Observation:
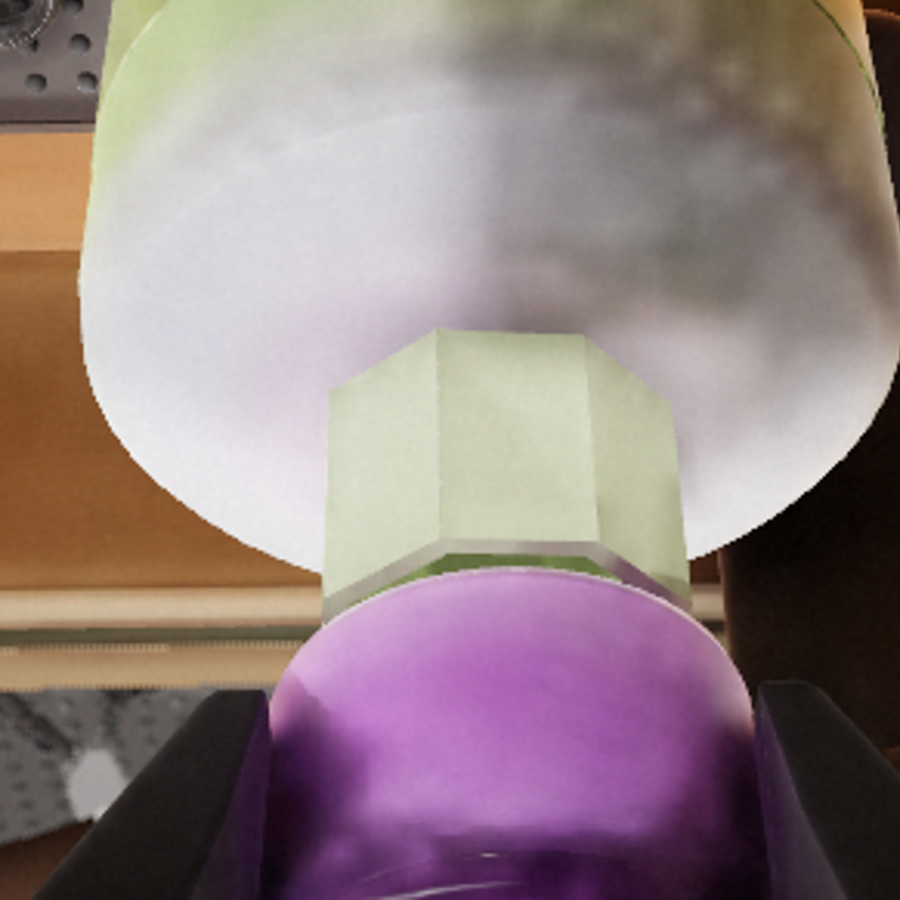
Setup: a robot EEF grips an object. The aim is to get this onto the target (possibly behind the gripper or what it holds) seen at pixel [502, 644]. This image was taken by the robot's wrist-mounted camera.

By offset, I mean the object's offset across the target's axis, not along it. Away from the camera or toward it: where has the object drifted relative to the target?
Away from it
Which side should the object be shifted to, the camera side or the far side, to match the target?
The camera side, 2 mm.
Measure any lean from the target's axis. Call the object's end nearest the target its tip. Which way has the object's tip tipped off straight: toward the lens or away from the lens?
Away from the lens, by 7°.
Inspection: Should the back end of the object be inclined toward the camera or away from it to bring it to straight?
The back end should be inclined 7° away from the camera.
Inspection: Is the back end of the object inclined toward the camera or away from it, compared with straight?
The back end is inclined 7° toward the camera.
